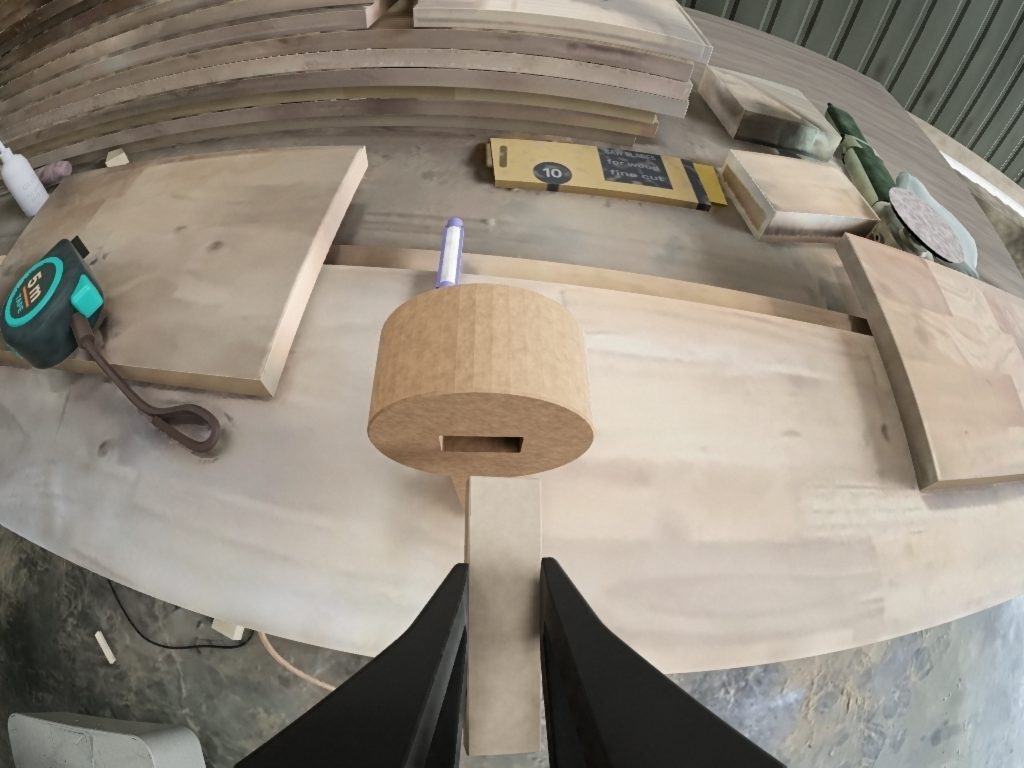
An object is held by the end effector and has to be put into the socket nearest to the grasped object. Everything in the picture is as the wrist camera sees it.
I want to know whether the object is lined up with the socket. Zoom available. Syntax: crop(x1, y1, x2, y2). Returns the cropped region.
crop(400, 408, 760, 768)
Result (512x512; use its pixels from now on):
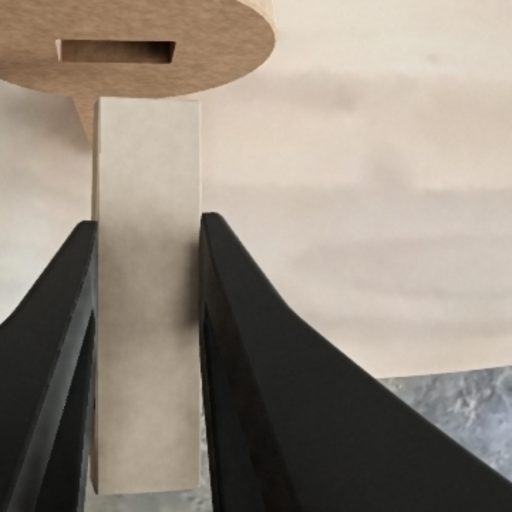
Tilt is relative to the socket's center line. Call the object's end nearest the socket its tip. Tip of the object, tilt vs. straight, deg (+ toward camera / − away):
7°
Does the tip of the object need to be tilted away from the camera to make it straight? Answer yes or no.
yes
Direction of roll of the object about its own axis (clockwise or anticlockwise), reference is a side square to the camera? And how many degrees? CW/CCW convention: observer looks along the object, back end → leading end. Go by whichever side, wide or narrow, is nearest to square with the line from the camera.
clockwise, 11°
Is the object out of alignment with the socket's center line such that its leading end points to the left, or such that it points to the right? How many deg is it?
right, 1°
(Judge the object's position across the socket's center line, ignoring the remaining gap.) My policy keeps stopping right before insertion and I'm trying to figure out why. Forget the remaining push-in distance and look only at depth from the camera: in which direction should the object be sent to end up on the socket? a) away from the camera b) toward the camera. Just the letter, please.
b
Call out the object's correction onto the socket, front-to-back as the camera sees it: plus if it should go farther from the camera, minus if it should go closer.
-1.9 mm
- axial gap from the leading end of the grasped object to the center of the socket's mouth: 8.8 mm
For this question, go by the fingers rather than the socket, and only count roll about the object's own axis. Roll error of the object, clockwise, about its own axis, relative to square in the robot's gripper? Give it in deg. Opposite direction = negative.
11
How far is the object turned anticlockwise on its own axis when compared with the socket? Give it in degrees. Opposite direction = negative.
-8
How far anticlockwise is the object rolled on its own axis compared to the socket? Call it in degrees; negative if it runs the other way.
-8
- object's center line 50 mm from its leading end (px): [144, 382]
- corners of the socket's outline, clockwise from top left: [55, 39], [176, 41], [171, 63], [59, 61]
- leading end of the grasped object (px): [146, 101]
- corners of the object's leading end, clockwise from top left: [98, 95], [201, 99], [190, 107], [93, 103]
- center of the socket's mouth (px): [115, 52]
